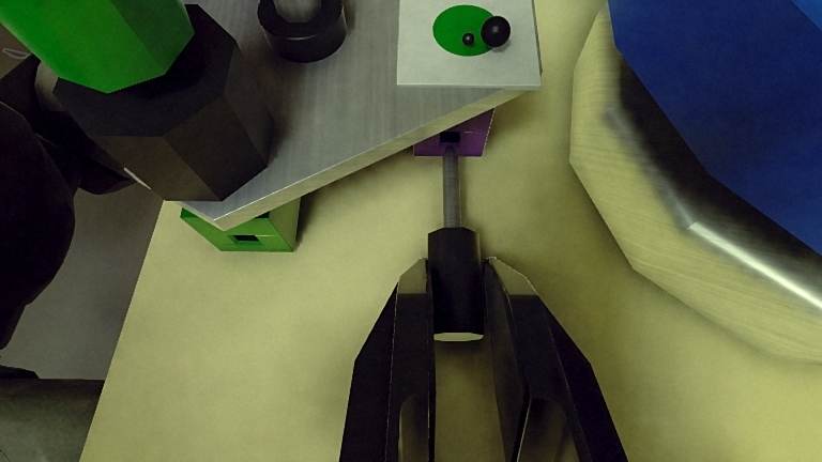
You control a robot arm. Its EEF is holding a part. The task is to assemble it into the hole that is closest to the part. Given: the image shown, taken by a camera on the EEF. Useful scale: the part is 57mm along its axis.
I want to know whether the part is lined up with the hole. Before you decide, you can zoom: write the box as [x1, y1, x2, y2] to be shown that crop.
[390, 110, 520, 240]
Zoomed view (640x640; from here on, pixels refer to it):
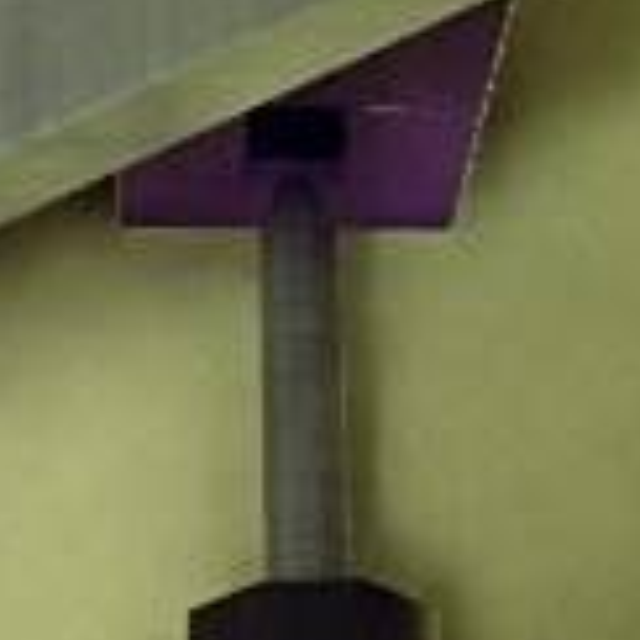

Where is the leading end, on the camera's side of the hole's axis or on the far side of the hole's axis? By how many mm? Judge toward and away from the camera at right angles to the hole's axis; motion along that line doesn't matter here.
Far side, 2.0 mm

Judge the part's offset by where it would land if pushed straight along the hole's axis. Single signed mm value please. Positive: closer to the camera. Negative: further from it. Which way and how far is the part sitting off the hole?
-2.0

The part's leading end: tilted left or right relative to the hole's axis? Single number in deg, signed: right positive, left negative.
-1

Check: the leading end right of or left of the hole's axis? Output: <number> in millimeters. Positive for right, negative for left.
-0.1

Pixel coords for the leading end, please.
(296, 181)

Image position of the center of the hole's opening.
(297, 141)

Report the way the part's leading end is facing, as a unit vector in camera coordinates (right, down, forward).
[0.01, -0.93, 0.38]

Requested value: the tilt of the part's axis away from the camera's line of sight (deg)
57°

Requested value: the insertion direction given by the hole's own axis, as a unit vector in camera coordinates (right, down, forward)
[0.02, -0.93, 0.38]

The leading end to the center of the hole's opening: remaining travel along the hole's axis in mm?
1.6 mm

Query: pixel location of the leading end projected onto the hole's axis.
(297, 163)

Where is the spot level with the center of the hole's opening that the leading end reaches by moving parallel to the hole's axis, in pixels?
(296, 159)
